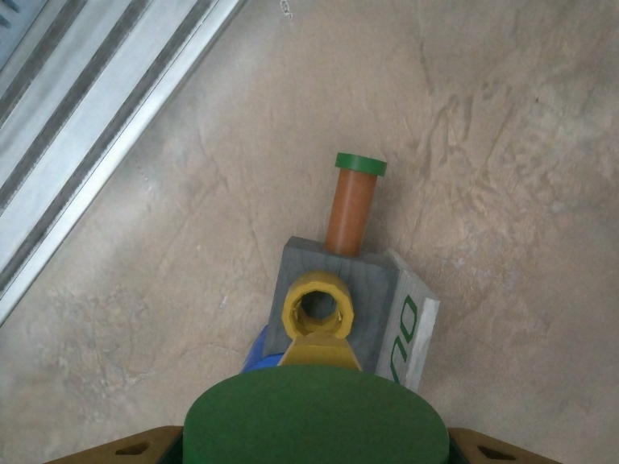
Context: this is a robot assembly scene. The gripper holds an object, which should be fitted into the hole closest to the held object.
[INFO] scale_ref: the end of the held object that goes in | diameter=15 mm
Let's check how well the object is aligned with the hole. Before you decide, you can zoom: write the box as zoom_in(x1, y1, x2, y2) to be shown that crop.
zoom_in(210, 244, 430, 464)
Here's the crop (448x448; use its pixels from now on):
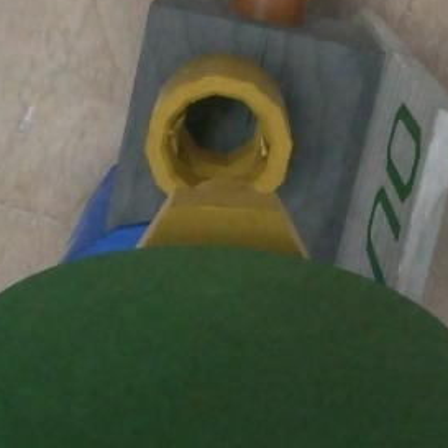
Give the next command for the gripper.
Swing the object's tail end 2 degrees away from the viewer, pivoting on its leading end. Move the object 2 mm to the left. Then slide it straight in.
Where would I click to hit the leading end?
(225, 218)
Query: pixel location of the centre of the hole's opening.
(218, 147)
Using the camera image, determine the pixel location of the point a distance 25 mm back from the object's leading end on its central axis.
(220, 285)
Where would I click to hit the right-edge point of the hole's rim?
(272, 152)
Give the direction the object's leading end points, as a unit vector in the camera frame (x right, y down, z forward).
[0.05, -0.08, 1.00]
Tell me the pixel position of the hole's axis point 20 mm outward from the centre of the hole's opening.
(214, 182)
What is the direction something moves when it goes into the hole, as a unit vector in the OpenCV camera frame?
[0.05, -0.12, 0.99]
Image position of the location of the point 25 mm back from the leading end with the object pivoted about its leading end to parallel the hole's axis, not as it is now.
(220, 293)
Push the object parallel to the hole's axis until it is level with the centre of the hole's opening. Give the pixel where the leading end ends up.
(229, 149)
